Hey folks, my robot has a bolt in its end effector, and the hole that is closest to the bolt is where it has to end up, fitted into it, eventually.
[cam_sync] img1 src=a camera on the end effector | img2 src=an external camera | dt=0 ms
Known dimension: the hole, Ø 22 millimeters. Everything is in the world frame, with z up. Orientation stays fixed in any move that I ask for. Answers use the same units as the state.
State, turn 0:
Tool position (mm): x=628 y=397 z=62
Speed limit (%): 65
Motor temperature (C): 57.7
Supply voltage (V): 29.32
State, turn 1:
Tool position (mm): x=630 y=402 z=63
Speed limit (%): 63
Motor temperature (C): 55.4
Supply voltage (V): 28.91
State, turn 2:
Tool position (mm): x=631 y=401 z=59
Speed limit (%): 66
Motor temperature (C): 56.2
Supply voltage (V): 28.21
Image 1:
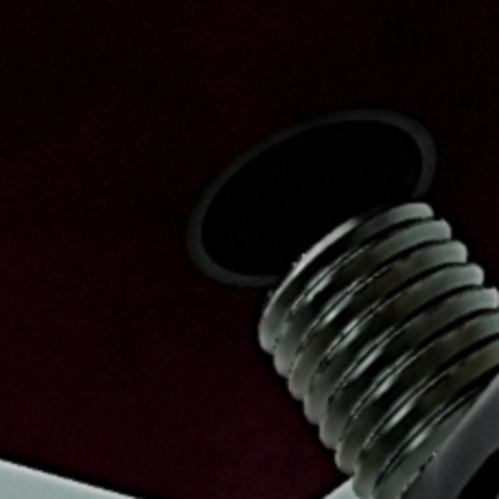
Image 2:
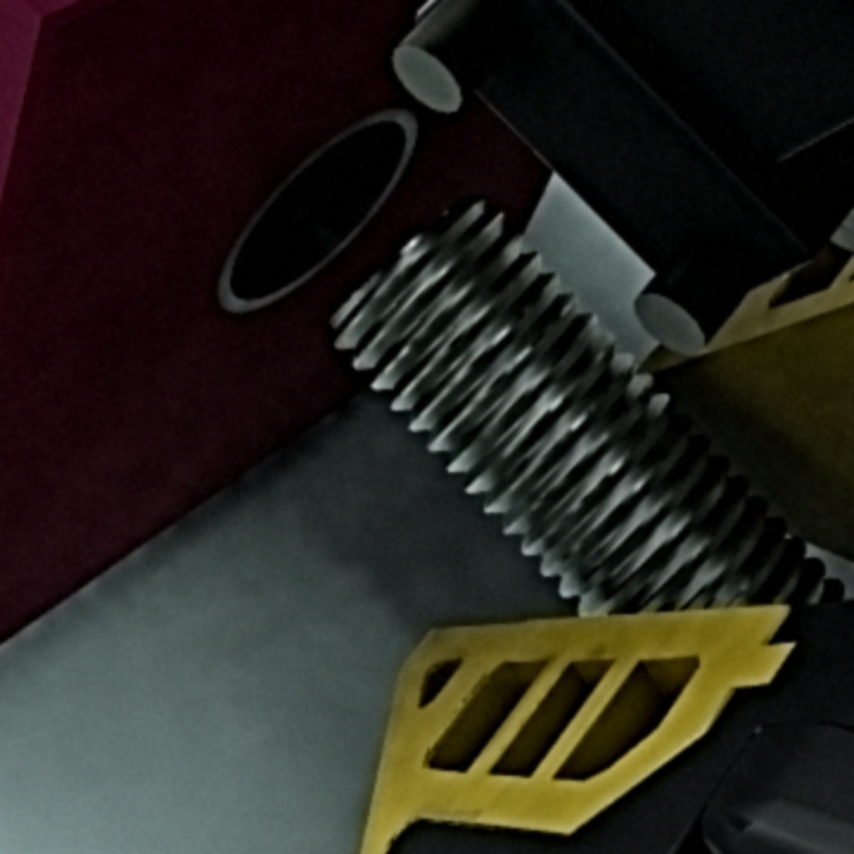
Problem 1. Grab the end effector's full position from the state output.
x=631 y=401 z=59
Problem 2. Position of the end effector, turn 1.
x=630 y=402 z=63
